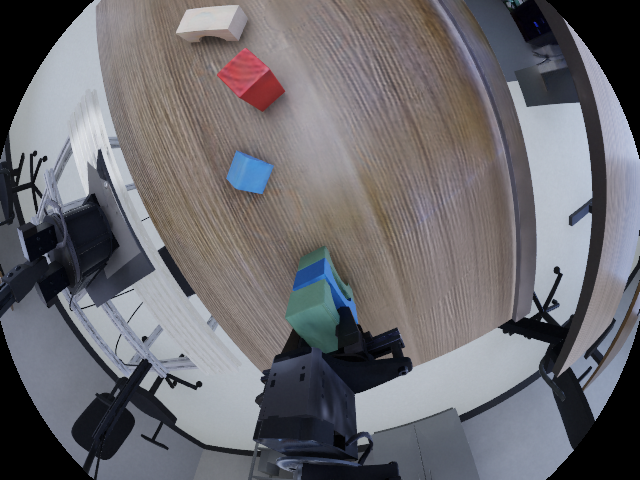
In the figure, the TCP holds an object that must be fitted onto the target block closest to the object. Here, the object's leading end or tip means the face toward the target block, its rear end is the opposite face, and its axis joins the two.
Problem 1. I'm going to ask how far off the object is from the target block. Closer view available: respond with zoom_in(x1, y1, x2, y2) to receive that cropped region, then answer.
zoom_in(250, 250, 370, 370)
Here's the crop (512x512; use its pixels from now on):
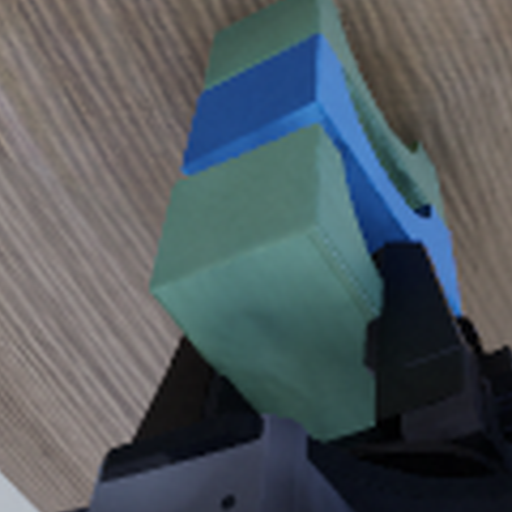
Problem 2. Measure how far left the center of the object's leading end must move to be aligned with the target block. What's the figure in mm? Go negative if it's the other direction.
-0.6
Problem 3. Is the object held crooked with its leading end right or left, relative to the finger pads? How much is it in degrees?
0 degrees
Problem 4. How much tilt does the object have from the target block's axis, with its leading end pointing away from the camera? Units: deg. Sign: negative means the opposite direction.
-1
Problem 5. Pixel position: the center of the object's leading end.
(324, 269)
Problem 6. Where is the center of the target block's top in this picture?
(328, 250)
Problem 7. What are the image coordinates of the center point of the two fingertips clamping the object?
(334, 309)
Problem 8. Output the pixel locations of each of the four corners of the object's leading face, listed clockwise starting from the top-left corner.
(172, 181), (319, 117), (460, 341), (329, 389)
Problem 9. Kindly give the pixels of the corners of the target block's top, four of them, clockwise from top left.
(175, 168), (318, 99), (465, 318), (336, 371)
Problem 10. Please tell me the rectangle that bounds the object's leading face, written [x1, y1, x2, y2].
[172, 117, 460, 389]
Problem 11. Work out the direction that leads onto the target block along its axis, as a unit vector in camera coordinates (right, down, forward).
[0.03, -0.36, 0.93]
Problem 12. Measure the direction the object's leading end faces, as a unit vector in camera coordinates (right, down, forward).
[0.04, -0.37, 0.93]
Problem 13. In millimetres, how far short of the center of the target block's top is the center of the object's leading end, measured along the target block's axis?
3.2 mm
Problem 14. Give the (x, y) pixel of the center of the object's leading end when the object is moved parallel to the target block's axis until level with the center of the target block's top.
(325, 258)
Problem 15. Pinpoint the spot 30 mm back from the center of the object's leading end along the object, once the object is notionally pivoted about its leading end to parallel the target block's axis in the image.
(322, 381)
